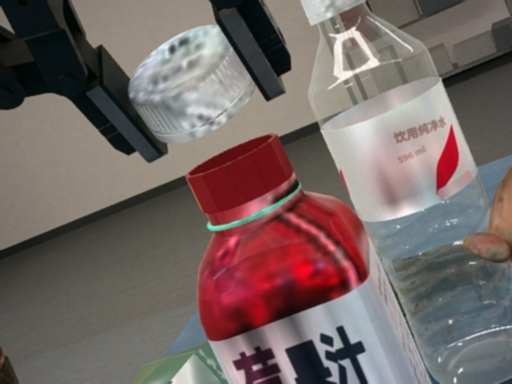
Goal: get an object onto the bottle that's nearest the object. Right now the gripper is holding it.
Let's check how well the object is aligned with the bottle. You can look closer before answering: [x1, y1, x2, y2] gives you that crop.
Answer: [100, 30, 300, 230]
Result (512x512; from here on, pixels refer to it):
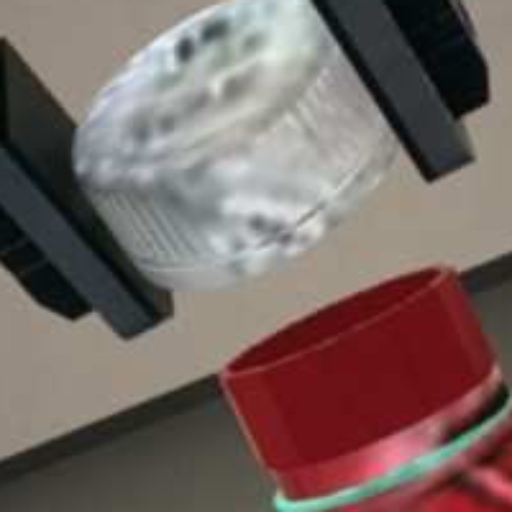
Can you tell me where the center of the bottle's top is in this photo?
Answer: (333, 320)
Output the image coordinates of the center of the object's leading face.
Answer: (265, 181)
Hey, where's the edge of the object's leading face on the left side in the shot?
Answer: (135, 262)
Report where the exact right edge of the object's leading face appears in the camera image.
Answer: (396, 99)
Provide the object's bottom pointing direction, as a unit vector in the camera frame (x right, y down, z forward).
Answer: [0.46, 0.67, 0.59]
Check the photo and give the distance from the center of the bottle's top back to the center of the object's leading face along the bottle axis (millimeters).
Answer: 20.2 mm
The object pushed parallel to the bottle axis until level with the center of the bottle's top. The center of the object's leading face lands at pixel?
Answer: (330, 321)
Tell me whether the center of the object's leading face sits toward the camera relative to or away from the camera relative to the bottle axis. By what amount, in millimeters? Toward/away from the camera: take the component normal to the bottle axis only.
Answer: Can't tell exactly from this view: probably between 8.0 mm toward and 3.0 mm away. A closer look or another angle would help.
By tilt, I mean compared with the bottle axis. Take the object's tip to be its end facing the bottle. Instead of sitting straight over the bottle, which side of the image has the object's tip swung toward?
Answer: Right
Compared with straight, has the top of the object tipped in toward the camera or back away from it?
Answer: It has tipped 25 degrees in toward the camera.
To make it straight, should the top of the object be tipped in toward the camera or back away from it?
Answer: It should be tipped 25 degrees back away from the camera.
